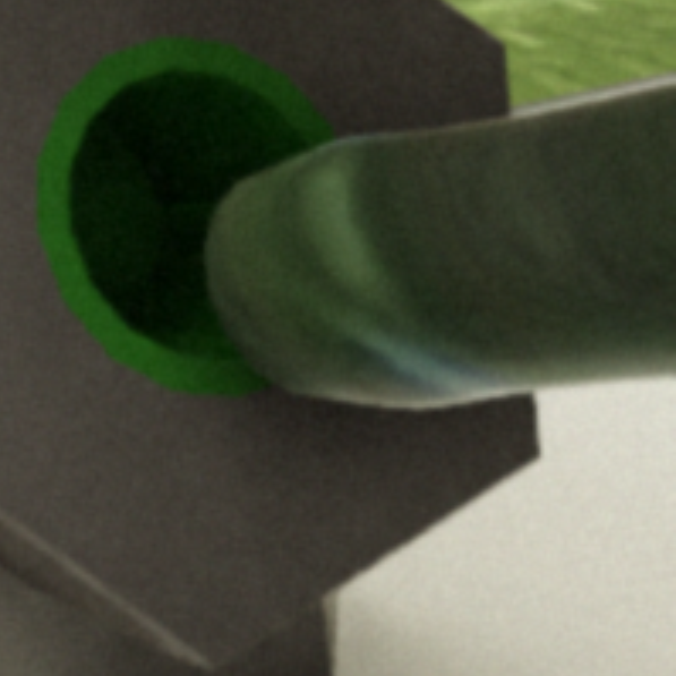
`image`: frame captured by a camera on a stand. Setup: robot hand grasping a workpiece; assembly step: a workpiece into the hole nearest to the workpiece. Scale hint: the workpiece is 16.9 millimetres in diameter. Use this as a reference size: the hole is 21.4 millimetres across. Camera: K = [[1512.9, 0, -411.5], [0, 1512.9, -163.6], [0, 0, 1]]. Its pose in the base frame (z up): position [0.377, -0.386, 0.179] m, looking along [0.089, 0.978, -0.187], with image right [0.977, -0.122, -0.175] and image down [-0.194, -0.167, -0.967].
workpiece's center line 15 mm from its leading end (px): (445, 261)
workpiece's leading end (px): (278, 284)
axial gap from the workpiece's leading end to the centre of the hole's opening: 6.7 mm
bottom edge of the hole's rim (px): (218, 362)
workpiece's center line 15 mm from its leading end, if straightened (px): (422, 288)
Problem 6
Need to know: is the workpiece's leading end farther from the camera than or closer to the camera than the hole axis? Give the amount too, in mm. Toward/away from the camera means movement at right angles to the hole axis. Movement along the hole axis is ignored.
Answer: 1.3 mm farther
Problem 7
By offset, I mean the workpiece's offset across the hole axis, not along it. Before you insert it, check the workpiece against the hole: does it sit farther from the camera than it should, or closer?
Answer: Farther
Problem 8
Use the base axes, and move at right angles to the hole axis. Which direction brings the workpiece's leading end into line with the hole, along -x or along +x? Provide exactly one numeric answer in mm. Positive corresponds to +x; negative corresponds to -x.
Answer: -0.2
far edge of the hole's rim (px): (331, 210)
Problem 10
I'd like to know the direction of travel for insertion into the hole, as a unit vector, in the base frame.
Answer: [-0.12, 0.91, -0.40]
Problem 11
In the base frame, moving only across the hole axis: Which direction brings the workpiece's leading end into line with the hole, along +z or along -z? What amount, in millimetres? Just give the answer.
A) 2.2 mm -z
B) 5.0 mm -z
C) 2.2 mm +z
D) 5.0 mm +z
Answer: D
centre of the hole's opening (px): (201, 211)
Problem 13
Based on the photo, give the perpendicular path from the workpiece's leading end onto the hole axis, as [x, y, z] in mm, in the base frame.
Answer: [-0.2, 2.2, 5.0]
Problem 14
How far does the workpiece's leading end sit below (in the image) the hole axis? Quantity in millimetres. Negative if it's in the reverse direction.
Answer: +5.3
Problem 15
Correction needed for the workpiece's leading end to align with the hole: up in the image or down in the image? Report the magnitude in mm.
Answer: 5.3 mm up
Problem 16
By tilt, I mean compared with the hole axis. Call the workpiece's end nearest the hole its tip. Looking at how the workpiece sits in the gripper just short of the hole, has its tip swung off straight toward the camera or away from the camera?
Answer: Its tip has swung 8° toward the camera.
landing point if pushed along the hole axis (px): (225, 283)
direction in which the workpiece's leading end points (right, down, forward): [-0.29, 0.36, 0.89]
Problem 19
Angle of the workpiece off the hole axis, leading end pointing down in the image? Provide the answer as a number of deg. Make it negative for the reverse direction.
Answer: +6
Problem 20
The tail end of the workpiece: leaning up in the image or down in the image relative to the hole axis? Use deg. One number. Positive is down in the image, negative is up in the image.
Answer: -6
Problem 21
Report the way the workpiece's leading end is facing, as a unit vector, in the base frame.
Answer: [-0.27, 0.84, -0.46]
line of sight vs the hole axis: 31°
